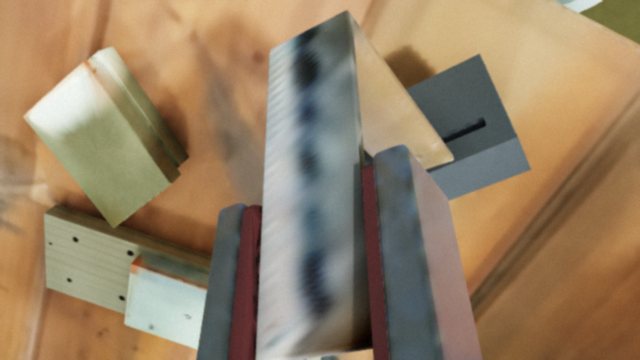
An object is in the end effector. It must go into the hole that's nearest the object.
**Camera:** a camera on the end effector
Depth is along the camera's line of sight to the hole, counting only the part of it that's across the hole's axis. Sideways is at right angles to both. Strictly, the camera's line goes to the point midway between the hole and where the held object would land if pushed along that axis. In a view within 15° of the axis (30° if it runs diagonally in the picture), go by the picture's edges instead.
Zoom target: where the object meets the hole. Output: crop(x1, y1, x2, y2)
crop(220, 0, 540, 320)
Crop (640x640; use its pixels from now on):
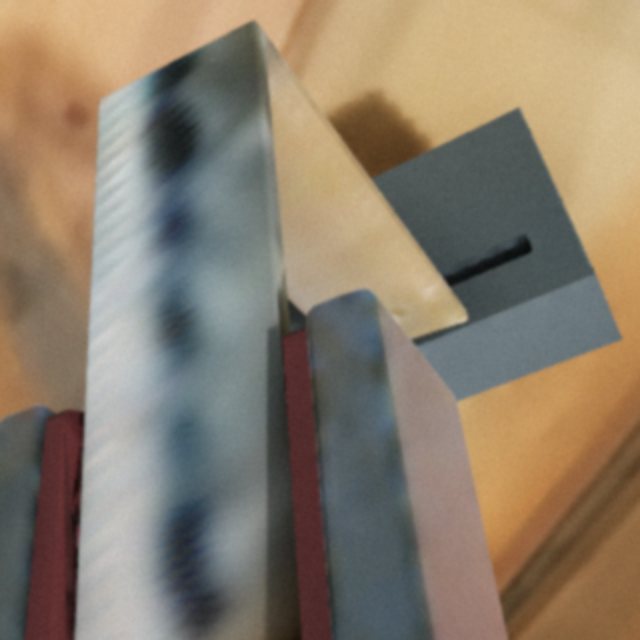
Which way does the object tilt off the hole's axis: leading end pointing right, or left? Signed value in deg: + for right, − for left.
1
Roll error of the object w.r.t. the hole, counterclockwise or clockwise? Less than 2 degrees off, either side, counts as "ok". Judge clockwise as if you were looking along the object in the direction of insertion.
Clockwise
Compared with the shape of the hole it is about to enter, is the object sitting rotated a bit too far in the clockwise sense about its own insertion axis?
Yes
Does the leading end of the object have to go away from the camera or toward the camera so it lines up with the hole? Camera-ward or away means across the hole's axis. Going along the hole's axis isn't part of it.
Away
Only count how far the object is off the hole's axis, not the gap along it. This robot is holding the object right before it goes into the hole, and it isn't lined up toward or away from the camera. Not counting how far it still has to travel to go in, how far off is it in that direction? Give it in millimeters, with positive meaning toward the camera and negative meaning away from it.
+8.7 mm
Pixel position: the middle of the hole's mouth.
(466, 269)
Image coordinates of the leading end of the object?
(406, 335)
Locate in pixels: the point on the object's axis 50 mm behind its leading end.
(239, 131)
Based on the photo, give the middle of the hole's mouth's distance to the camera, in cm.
15.6 cm
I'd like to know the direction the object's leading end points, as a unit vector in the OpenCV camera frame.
[0.53, 0.44, 0.73]
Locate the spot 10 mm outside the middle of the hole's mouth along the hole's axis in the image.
(445, 234)
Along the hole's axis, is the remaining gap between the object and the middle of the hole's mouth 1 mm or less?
No
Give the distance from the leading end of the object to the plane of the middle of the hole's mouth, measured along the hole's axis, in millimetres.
5.9 mm
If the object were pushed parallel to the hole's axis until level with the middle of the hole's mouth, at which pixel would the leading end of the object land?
(419, 353)
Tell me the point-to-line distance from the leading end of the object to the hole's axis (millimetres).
15.6 mm
